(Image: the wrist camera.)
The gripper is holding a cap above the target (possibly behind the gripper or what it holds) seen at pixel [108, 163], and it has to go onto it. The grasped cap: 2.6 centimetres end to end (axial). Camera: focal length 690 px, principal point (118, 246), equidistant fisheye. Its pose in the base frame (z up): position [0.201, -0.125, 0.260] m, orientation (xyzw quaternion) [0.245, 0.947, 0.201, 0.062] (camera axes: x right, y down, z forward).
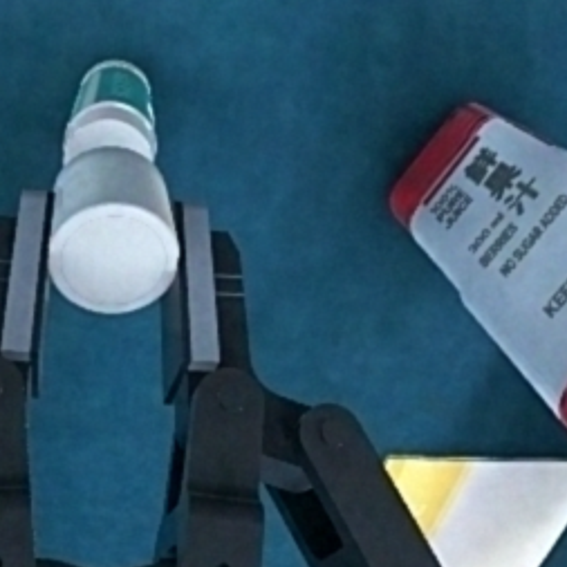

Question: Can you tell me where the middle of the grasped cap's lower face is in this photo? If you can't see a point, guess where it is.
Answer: (109, 197)
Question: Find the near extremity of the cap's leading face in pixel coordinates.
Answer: (115, 145)
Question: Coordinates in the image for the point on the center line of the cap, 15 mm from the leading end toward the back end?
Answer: (111, 232)
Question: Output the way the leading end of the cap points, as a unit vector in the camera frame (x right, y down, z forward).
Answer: [-0.04, -0.53, 0.84]
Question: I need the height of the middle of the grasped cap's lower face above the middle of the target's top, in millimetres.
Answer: 18
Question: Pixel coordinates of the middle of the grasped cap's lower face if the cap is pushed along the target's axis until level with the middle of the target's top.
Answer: (111, 172)
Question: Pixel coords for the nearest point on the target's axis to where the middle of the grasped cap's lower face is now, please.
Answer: (105, 186)
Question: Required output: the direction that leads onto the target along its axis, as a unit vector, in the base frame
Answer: [0.00, 0.00, -1.00]
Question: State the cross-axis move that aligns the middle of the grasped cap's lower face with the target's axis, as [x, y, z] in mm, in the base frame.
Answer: [-0.4, -2.6, 0.0]
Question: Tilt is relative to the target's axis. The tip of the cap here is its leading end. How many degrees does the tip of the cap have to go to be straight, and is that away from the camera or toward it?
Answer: 8°, away from the camera
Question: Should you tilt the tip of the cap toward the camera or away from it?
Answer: away
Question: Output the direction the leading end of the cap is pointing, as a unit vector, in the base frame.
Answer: [-0.02, -0.15, -0.99]
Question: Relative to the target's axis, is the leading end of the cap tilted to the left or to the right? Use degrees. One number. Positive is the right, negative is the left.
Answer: -4
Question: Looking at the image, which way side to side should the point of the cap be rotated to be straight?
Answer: Right
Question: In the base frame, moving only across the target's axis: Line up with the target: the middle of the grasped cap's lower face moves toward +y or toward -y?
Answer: -y
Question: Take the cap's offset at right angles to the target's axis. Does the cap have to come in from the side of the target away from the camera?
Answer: Yes
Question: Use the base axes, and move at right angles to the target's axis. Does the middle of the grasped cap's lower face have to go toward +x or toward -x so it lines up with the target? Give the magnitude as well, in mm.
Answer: 0 mm
